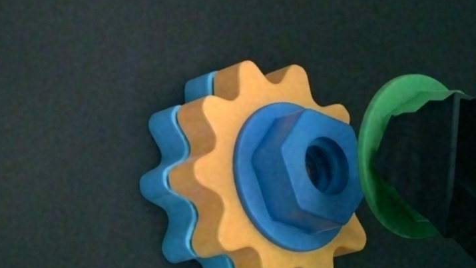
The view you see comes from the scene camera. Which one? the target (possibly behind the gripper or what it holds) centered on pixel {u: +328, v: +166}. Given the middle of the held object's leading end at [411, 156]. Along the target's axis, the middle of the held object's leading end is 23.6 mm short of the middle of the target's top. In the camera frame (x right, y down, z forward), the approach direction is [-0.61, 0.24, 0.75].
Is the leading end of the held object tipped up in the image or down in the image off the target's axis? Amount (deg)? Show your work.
Leading end at [411, 156]
10 mm back along its center line: [448, 155]
If it were straight, that would be at [447, 146]
The difference has a component of 9.6 px down in the image
At about 4.89 px/mm, that's 9.6 / 4.89 = 2.0 mm
Its tail end leans asin(2.0 / 10) = 12° that way, so its leading end points up in the image
Final answer: 12° up

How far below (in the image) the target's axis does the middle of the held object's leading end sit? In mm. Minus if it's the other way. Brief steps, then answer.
Leading end at [411, 156], target at [328, 166]
Gap along the axis ≈ 23.6 mm
Pushed straight on, it lands at [333, 178]
Its miss has a component of 12.9 px down in the image
Scale that way ≈ 4.56 px/mm
Offset = 12.9 / 4.56 = 2.8 mm
Final answer: 2.8
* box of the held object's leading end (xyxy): [355, 74, 464, 237]
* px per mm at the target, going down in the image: 4.6
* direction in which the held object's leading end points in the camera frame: [-0.64, 0.04, 0.77]
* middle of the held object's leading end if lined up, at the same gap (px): [406, 143]
